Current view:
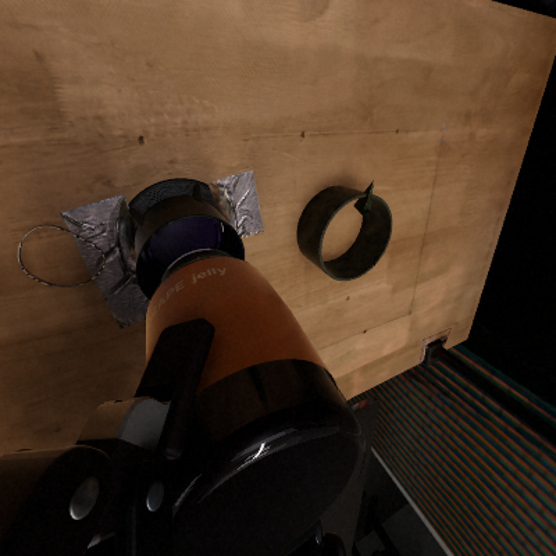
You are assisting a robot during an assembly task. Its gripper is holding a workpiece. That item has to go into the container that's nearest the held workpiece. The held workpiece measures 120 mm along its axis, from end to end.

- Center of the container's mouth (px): (195, 265)
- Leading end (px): (203, 286)
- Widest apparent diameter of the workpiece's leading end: 87 px
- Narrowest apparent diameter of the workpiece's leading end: 69 px
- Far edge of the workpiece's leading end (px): (216, 315)
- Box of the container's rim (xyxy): [139, 217, 243, 309]
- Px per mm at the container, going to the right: 1.4
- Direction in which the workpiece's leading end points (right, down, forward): [-0.36, -0.34, 0.87]
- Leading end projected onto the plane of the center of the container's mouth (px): (196, 269)
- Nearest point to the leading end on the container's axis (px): (202, 282)
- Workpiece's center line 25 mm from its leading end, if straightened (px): (213, 308)

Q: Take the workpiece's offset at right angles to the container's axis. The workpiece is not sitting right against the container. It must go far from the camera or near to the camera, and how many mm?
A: Near to the camera, by 3.4 mm.

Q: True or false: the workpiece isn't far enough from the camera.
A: False

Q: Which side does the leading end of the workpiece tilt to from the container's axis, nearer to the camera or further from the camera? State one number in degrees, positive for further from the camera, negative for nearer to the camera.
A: -1

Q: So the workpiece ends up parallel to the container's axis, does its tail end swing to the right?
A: Yes

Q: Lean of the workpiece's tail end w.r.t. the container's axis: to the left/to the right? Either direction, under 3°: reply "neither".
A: Left
